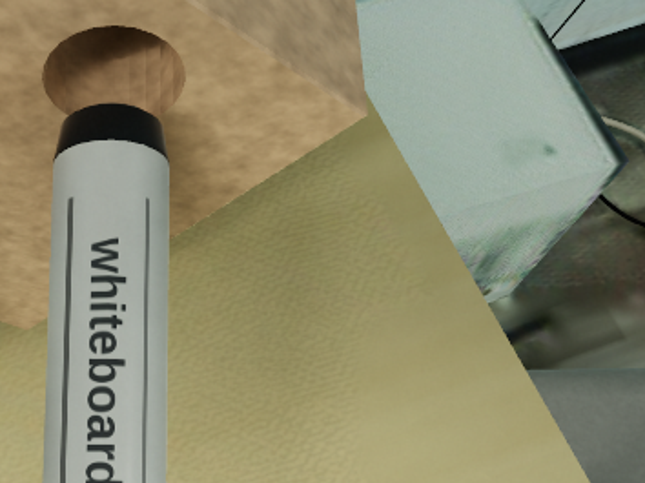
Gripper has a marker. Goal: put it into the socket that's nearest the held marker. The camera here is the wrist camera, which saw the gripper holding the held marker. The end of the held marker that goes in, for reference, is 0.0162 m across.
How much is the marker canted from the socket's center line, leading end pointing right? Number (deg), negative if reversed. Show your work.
Leading end at [112, 125]
30 mm back along its center line: [107, 331]
If it were straight, that would be at [110, 317]
The difference has a component of 2.9 px left
At about 7.57 px/mm, that's 2.9 / 7.57 = 0.4 mm
Its back end leans asin(0.4 / 30) = 1° that way, so its leading end points right
So: 1
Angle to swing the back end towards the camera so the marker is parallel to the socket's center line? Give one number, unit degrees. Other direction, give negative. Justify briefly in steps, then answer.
Leading end at [112, 125]
30 mm back along its center line: [107, 331]
If it were straight, that would be at [110, 317]
The difference has a component of 16.0 px away from the camera
At about 3.39 px/mm, that's 16.0 / 3.39 = 4.7 mm
Its back end leans asin(4.7 / 30) = 9° that way, so its leading end points towards the camera
So: 9
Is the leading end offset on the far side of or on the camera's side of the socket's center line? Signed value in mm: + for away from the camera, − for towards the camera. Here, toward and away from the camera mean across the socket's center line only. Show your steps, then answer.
Leading end at [112, 125], socket at [113, 80]
Gap along the axis ≈ 9.4 mm
Pushed straight in, it lands at [112, 71]
Its miss has a component of 8.9 px towards the camera
Scale that way ≈ 4.9 px/mm
Offset = 8.9 / 4.9 = 1.8 mm
So: -1.8
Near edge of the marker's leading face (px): [112, 96]
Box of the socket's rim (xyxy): [42, 25, 185, 127]
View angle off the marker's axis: 61 degrees
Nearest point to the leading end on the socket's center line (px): [113, 134]
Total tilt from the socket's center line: 9 degrees
